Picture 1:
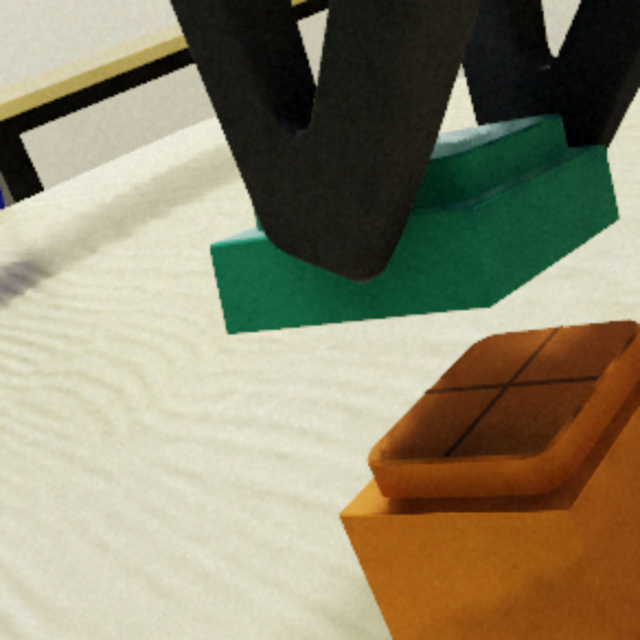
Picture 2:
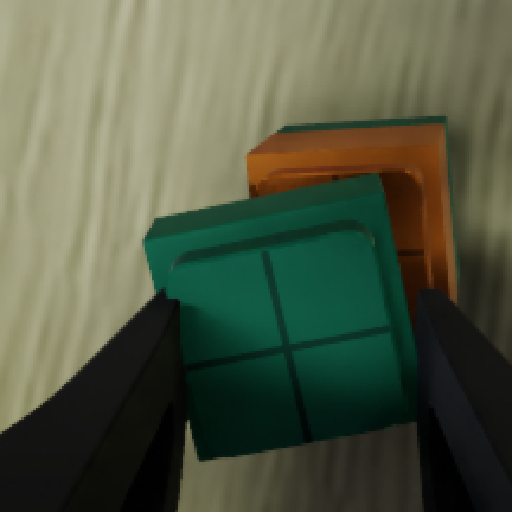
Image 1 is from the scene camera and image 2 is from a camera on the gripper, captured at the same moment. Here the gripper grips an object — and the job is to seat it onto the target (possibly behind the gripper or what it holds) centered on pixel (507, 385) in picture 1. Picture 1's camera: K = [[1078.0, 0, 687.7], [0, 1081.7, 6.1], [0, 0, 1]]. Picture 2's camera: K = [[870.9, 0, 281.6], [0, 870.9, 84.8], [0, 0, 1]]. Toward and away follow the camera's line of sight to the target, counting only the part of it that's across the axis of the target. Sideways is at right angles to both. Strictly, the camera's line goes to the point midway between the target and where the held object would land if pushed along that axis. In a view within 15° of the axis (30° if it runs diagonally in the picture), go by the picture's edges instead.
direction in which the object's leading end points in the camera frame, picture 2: [0.03, -0.16, 0.99]
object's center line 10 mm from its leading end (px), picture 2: (288, 333)
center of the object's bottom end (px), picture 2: (289, 302)
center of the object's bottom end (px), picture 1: (439, 272)
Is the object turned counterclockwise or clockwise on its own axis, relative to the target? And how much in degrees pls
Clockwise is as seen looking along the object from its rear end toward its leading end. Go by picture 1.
6° counterclockwise
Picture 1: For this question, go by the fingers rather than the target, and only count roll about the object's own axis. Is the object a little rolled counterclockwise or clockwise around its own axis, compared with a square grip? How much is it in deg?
12° counterclockwise
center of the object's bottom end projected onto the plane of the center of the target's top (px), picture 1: (493, 408)
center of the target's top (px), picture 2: (342, 254)
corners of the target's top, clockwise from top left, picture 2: (252, 175), (421, 167), (435, 335), (269, 335)
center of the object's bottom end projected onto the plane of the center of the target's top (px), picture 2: (314, 261)
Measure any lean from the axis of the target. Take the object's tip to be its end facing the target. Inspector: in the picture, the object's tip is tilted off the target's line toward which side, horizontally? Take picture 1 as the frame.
Left
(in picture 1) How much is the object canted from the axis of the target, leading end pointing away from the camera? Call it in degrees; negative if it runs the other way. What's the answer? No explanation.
-7
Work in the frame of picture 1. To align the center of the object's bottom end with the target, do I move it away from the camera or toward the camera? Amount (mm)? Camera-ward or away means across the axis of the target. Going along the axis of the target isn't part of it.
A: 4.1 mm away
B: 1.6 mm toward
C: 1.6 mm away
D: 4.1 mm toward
A
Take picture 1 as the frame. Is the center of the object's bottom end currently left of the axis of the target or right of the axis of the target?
left
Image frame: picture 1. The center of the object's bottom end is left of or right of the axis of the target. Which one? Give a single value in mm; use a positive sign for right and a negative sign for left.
-2.4
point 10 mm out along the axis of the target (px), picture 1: (478, 310)
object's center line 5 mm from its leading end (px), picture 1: (430, 228)
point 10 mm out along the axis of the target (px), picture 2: (331, 276)
